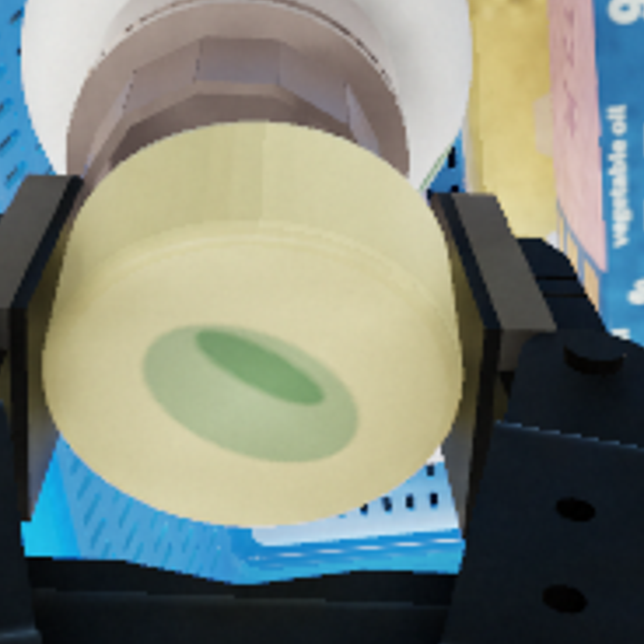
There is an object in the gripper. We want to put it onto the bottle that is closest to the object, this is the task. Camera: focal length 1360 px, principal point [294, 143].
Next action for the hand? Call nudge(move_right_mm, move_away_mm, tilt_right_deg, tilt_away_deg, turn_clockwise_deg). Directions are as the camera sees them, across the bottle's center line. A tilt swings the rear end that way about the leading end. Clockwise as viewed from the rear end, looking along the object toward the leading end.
nudge(-3.1, -1.0, -1, -11, 0)
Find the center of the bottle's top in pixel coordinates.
[232, 222]
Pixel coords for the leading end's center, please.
[257, 272]
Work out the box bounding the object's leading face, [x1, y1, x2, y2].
[67, 115, 446, 406]
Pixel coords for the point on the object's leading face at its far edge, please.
[246, 406]
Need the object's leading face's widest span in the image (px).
380 px
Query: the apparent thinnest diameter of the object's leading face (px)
290 px
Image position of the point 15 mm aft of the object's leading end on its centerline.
[253, 373]
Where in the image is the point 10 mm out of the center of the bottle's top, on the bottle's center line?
[228, 266]
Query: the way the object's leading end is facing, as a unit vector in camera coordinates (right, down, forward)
[0.01, -0.58, 0.82]
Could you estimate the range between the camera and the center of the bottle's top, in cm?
15.2 cm
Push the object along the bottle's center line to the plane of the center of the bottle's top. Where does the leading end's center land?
[259, 232]
